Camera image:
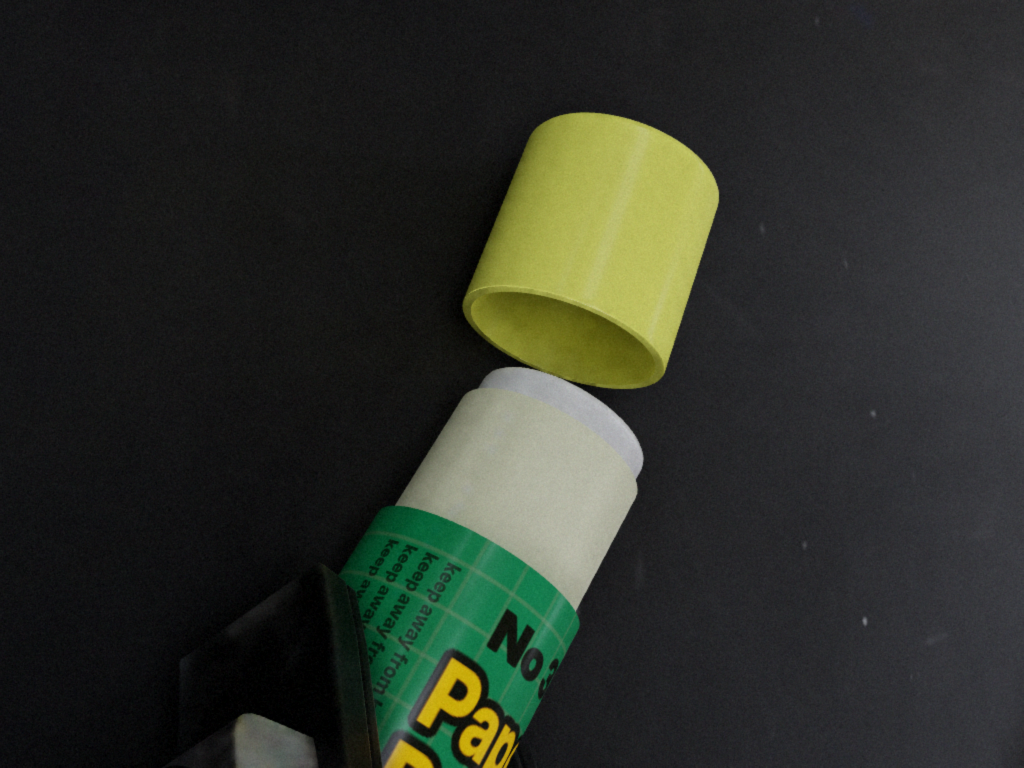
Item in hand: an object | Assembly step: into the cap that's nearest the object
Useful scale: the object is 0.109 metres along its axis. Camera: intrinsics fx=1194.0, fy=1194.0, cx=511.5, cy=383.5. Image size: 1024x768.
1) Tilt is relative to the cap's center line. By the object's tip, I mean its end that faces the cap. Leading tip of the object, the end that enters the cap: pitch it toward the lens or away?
Toward the lens
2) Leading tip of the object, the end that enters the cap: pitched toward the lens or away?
Away
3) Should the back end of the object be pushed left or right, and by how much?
Right, 10°
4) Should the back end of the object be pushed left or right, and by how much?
Right, 10°
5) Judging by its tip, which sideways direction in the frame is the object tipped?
Right
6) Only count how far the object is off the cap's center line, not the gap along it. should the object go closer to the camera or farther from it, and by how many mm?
farther from the camera, 3 mm
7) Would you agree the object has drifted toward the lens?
Yes
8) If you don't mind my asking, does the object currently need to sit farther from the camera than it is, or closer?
farther
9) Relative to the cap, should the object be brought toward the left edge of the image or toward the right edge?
It should be brought toward the left edge.
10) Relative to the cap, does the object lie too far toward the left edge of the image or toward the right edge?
It lies too far toward the right edge.
